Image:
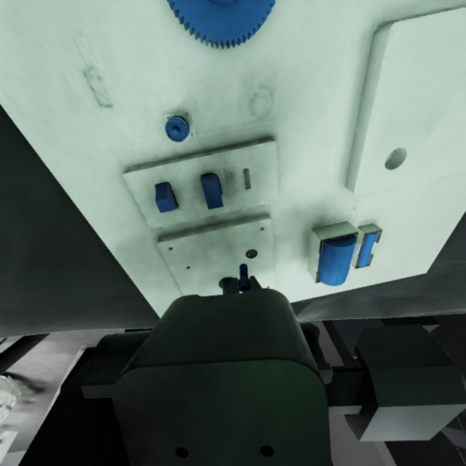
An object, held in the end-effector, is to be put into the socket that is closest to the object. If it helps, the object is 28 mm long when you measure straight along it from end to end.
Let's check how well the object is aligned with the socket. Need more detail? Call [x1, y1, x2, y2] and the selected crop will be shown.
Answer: [190, 230, 290, 330]
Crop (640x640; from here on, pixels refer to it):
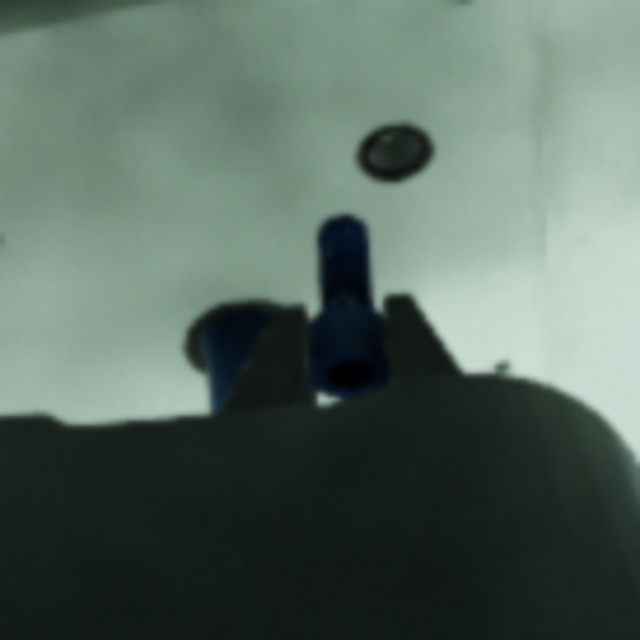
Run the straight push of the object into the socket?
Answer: No. Swing the object's back end 7° right, pivoting on its leading end. Shift the object 12 mm right and 3 mm closer to the camera. Then guide it straight in.
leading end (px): (342, 230)
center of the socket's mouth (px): (395, 153)
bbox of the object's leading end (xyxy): [317, 212, 367, 248]
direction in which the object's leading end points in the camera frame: [0.00, -0.58, 0.81]
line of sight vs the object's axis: 46°
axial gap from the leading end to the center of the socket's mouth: 10 mm
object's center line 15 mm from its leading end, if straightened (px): (359, 302)
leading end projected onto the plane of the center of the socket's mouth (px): (331, 185)
